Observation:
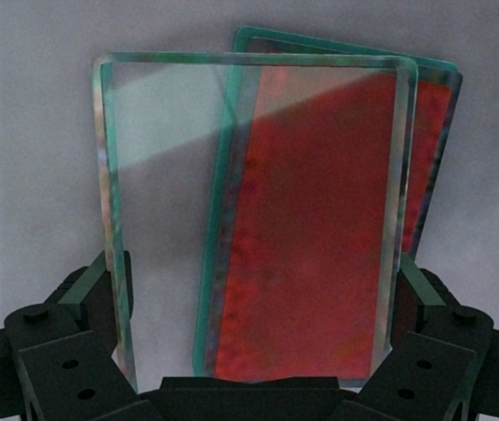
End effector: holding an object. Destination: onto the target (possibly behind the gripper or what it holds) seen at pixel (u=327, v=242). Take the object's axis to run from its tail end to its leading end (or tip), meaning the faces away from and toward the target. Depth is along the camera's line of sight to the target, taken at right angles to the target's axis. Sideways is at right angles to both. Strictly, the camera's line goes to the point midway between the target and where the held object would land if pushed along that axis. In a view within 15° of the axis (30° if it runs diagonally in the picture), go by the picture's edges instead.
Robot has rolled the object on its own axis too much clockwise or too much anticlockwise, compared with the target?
anticlockwise

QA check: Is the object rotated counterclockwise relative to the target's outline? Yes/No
Yes

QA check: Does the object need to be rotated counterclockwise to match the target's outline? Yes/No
No

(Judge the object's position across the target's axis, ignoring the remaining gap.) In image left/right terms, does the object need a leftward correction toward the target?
No

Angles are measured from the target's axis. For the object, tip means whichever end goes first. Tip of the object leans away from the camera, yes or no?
Yes

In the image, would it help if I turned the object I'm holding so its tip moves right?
No
